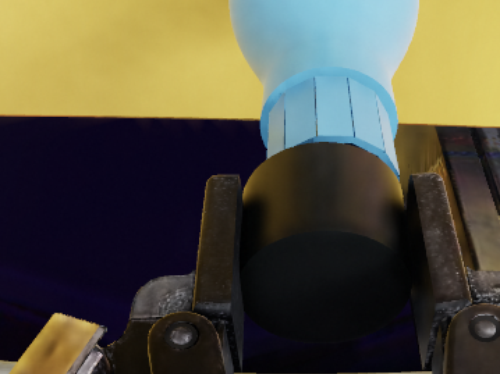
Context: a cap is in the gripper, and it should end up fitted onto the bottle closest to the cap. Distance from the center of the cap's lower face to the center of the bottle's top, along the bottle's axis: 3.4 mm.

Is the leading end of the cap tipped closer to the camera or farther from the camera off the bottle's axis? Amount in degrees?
0°
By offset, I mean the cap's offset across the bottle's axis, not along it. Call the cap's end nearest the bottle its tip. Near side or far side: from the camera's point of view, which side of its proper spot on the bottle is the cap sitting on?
Far side
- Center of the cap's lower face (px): (322, 205)
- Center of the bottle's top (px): (332, 189)
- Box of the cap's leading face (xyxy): [241, 141, 402, 260]
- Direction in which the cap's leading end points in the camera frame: [-0.08, -0.62, 0.78]
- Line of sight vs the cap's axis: 42°
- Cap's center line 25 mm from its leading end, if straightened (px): (327, 286)
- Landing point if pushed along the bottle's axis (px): (321, 195)
